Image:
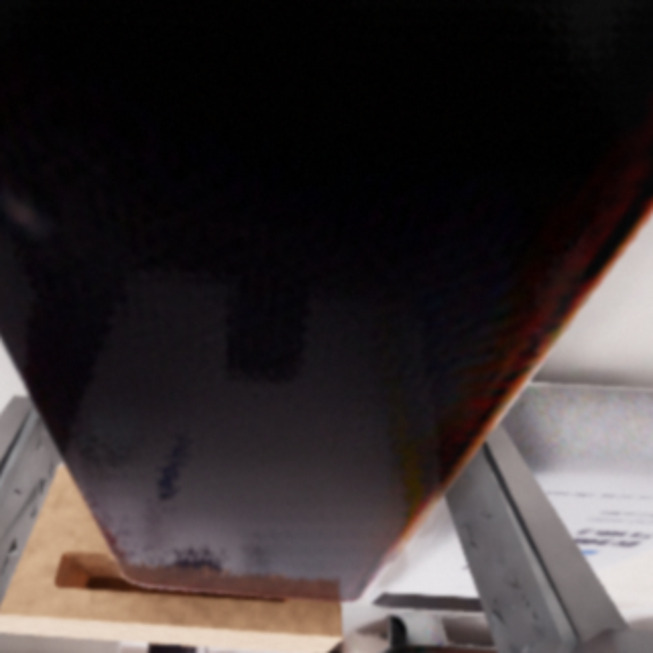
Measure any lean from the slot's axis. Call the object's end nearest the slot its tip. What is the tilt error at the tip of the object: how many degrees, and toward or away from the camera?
4° toward the camera
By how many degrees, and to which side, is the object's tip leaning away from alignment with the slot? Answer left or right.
2 degrees, left
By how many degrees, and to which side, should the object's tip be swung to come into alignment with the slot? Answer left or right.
2 degrees, right
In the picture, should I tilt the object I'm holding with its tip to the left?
No
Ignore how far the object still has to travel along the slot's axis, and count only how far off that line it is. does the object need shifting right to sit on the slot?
no
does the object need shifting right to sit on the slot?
no
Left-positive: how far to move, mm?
22.7 mm
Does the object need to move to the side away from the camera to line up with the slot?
Yes
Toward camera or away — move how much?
9.5 mm away from the camera.
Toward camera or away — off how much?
9.5 mm toward the camera.
